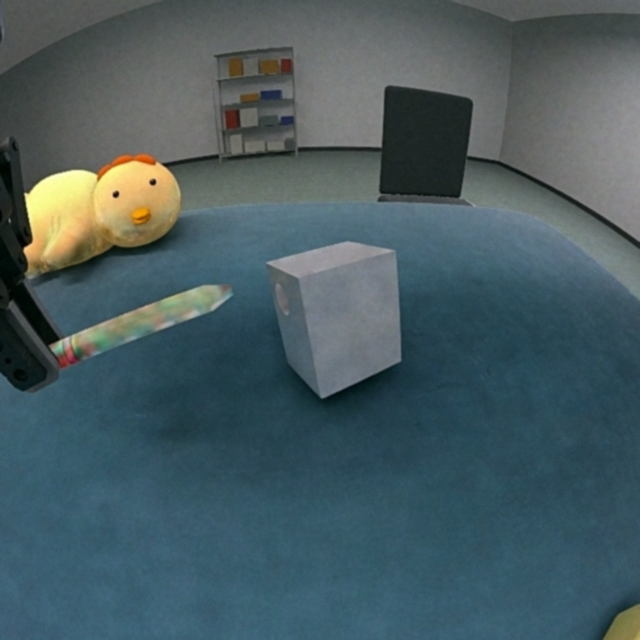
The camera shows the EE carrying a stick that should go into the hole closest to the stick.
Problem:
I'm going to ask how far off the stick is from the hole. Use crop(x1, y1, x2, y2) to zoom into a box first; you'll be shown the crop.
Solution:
crop(150, 200, 330, 380)
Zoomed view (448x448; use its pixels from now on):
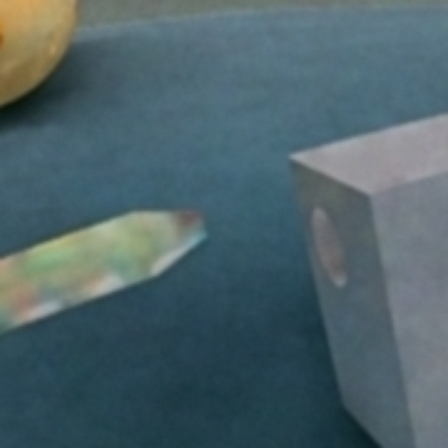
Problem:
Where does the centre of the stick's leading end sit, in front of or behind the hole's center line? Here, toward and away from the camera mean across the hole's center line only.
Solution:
In front
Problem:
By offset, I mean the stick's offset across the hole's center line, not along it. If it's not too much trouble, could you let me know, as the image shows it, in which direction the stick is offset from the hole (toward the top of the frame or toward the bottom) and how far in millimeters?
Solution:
Toward the top of the frame, 11 mm
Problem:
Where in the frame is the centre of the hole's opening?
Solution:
(328, 247)
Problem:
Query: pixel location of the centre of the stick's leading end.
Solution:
(204, 223)
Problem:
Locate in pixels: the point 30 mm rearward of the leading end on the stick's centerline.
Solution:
(41, 281)
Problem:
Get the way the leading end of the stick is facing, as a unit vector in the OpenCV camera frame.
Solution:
[0.87, -0.33, 0.36]
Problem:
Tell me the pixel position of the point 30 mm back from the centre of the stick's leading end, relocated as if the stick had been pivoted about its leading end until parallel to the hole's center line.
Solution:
(40, 277)
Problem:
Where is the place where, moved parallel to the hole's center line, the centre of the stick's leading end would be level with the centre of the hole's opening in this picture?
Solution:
(315, 190)
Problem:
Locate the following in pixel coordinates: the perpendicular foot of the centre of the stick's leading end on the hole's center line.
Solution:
(220, 283)
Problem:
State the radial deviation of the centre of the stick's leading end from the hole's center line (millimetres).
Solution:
11 mm
